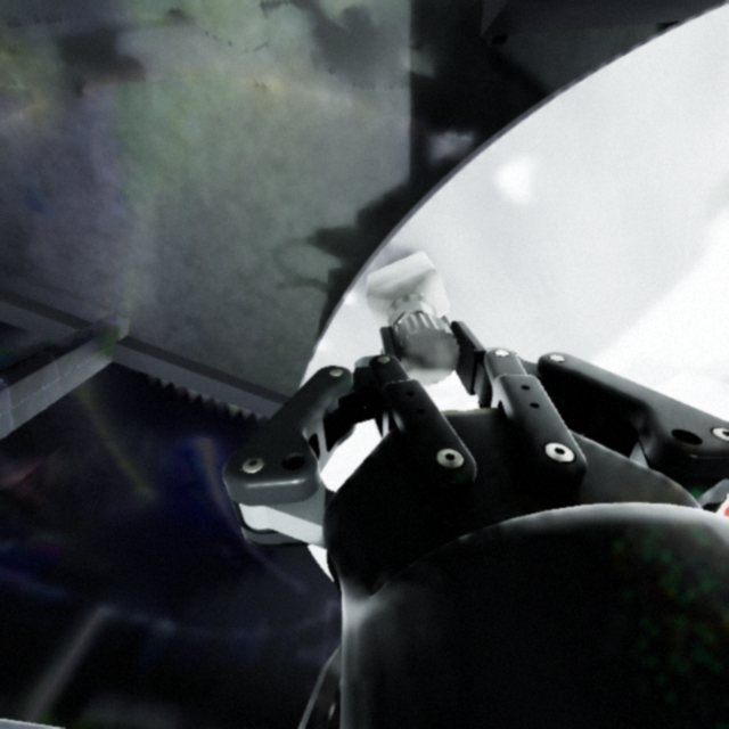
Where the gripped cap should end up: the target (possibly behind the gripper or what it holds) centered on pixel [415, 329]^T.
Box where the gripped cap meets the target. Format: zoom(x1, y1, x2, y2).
zoom(350, 260, 490, 400)
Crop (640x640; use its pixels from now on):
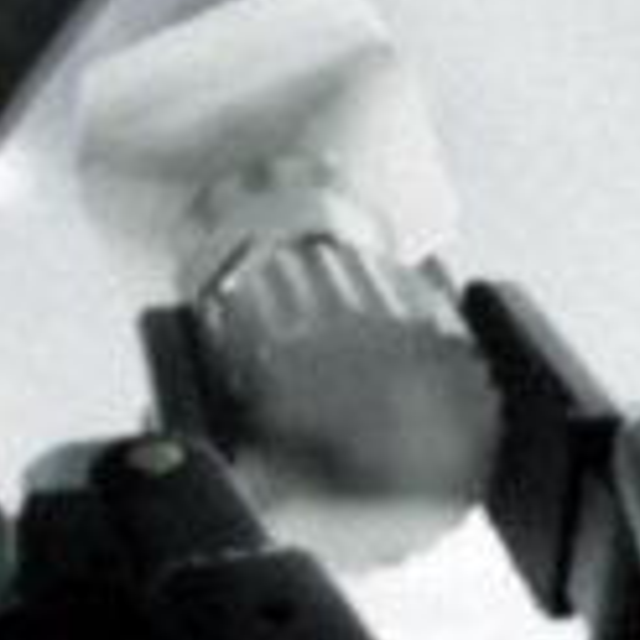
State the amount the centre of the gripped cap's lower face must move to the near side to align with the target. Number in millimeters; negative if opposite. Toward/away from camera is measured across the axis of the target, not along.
-4.5
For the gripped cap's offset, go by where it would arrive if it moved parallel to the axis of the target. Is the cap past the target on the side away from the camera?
No
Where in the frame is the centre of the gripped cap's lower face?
[320, 377]
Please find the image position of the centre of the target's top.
[299, 319]
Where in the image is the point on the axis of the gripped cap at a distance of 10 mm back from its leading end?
[338, 415]
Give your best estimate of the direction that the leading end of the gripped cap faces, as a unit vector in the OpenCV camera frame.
[-0.04, -0.48, 0.88]
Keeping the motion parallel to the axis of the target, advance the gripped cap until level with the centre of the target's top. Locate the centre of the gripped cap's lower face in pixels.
[294, 288]
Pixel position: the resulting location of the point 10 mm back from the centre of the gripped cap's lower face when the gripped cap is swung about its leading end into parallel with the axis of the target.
[332, 416]
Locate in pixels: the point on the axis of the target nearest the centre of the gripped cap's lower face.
[325, 411]
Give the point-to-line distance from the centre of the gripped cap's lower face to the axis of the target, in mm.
4.5
